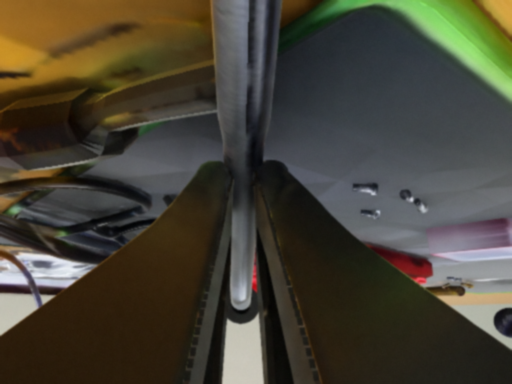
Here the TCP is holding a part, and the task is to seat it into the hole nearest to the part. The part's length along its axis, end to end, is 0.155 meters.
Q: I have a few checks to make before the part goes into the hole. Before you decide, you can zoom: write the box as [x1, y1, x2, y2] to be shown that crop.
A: [190, 240, 290, 340]
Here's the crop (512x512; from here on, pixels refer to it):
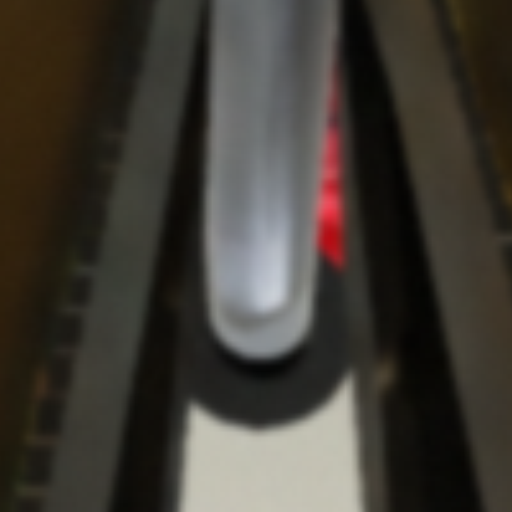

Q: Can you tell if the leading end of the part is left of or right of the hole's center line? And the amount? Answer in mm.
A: 0 mm

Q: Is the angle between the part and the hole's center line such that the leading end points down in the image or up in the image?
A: down

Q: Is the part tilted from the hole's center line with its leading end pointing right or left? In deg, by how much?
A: right, 1°
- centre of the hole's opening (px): [261, 327]
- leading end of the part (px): [260, 308]
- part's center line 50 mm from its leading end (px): [264, 37]
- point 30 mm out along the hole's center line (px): [269, 307]

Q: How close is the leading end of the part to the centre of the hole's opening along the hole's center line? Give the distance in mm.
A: Can't tell exactly when looking along the axis: about 6 to 26 mm. A look from the side would help.
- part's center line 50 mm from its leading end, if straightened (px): [277, 255]
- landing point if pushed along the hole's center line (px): [256, 322]
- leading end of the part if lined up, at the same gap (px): [266, 313]
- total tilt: 13°
